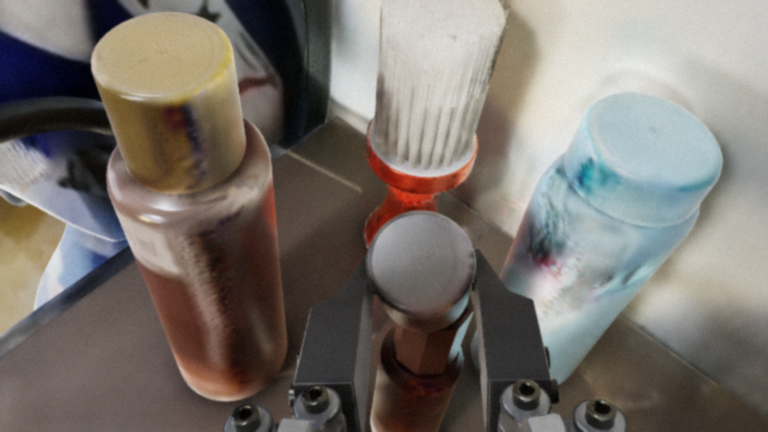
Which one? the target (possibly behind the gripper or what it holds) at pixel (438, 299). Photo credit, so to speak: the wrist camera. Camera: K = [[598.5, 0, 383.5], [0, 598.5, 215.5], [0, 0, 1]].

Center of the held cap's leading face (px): (424, 287)
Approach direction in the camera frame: [-0.07, 0.62, 0.78]
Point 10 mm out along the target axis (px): (442, 283)
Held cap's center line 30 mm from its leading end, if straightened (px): (437, 231)
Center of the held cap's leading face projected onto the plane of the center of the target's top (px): (421, 296)

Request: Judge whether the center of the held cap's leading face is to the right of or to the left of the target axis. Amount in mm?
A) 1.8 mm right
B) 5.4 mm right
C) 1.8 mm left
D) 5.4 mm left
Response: D

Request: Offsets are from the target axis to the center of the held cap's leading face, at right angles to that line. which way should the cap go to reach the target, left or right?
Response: right

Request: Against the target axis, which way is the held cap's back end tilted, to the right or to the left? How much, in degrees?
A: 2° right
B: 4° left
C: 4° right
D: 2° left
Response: B

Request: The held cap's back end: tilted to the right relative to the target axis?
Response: No

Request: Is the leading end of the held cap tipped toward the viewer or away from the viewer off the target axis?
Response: Away

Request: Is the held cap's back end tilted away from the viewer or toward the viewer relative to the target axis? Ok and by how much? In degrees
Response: Toward, 22°
